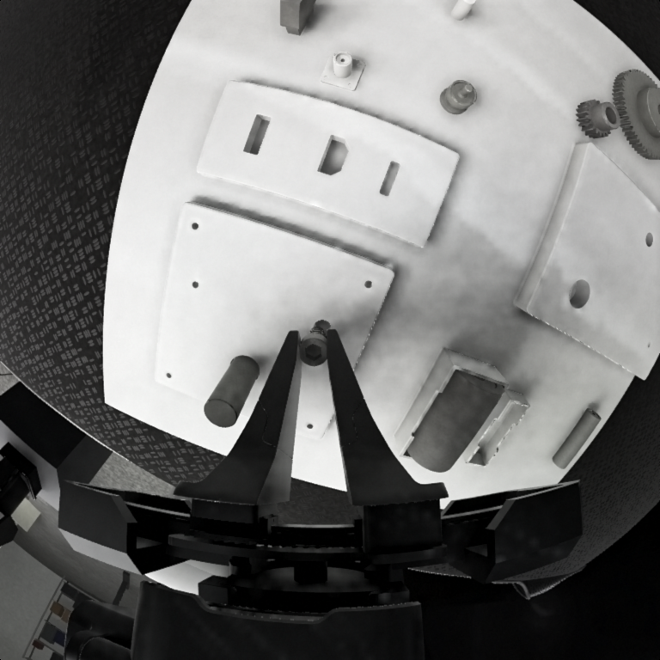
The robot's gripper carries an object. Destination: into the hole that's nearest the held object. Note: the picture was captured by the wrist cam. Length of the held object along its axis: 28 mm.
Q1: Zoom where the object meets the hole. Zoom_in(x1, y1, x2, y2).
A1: zoom_in(260, 280, 360, 380)
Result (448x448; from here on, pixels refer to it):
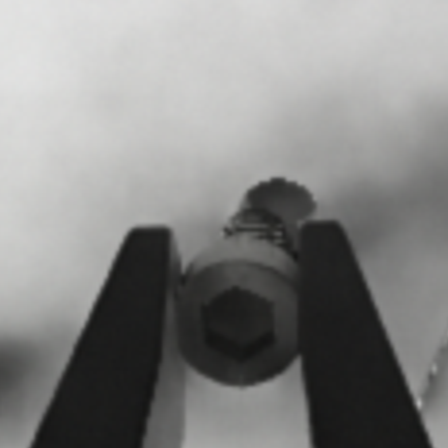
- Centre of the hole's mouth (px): (278, 217)
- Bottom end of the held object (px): (254, 242)
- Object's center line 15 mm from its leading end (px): (246, 282)
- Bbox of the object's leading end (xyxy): [218, 207, 291, 277]
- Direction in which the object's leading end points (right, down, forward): [0.02, -0.26, 0.97]
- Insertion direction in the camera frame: [0.04, -0.37, 0.93]
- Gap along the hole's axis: 0.6 mm
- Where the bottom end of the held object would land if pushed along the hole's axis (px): (255, 240)
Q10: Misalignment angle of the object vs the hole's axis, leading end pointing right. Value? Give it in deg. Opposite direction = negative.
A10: 0
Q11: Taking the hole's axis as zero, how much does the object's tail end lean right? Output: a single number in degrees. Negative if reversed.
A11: 0
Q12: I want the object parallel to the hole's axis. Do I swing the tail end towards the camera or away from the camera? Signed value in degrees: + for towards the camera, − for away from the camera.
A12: -7
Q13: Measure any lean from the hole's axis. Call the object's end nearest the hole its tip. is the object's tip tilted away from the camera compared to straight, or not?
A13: yes
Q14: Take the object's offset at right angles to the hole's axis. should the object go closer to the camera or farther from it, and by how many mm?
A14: closer to the camera, 3.2 mm
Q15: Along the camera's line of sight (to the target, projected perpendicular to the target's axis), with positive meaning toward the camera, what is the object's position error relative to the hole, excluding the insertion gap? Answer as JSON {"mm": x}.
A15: {"mm": -3.2}
